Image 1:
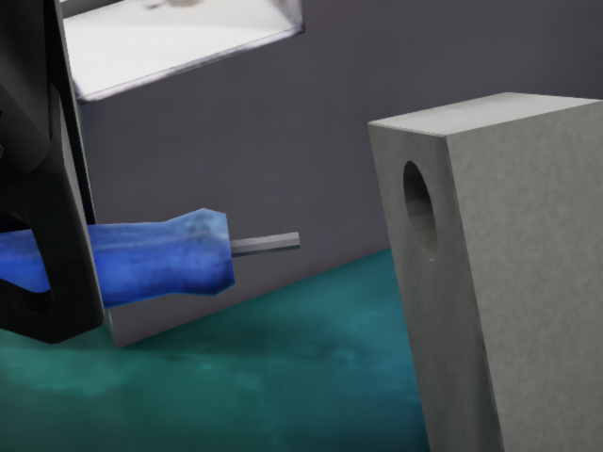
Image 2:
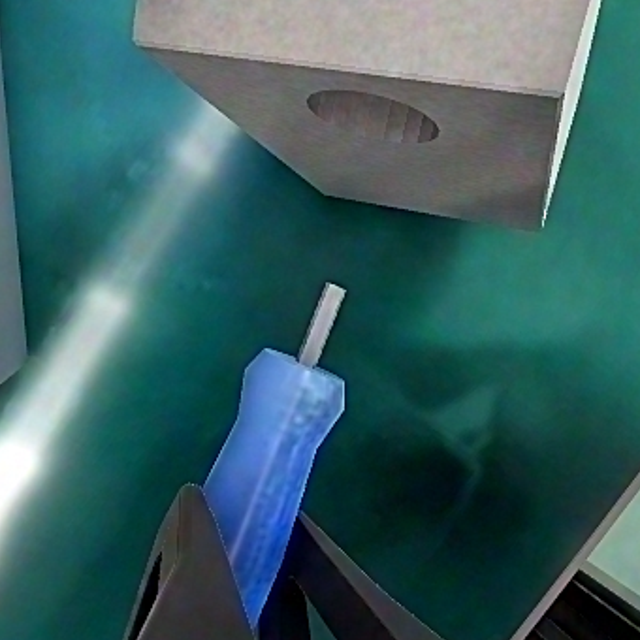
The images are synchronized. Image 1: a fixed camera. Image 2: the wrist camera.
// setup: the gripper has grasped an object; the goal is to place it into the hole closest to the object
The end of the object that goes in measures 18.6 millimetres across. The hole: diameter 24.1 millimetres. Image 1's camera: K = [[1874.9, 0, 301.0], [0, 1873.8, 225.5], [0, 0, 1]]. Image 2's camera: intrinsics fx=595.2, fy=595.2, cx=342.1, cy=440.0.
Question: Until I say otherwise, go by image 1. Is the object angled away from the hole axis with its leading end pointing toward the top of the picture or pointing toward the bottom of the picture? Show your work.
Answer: Leading end at [299, 240]
50 mm back along its center line: [84, 268]
If it were straight, that would be at [87, 288]
The difference has a component of 19.9 px toward the top of the picture
At about 4.37 px/mm, that's 19.9 / 4.37 = 4.6 mm
Its rear end leans asin(4.6 / 50) = 5° that way, so its leading end points toward the bottom of the picture
Answer: down
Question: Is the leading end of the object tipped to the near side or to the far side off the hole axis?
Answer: near side
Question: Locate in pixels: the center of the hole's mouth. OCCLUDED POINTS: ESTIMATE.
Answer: [419, 210]
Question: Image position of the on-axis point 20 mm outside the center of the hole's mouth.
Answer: [338, 229]
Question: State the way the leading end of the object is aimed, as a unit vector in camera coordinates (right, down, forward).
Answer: [0.99, -0.13, 0.04]
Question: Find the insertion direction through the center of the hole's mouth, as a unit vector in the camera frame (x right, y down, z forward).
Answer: [0.96, -0.22, 0.19]
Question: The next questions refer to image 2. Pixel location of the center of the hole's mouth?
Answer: [373, 119]
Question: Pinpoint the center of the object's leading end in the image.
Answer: [336, 286]
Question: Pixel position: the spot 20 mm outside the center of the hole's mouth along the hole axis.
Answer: [348, 234]
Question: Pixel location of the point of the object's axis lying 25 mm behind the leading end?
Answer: [288, 407]
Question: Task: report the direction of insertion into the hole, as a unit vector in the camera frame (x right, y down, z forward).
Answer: [0.22, -0.95, -0.21]
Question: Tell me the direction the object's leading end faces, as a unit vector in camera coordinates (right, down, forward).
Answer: [0.38, -0.91, -0.18]
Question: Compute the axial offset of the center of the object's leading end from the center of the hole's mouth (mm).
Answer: 29.6
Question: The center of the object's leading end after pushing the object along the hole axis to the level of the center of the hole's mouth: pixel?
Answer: [371, 119]
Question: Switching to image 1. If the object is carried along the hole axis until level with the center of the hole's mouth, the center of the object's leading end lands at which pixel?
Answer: [419, 212]
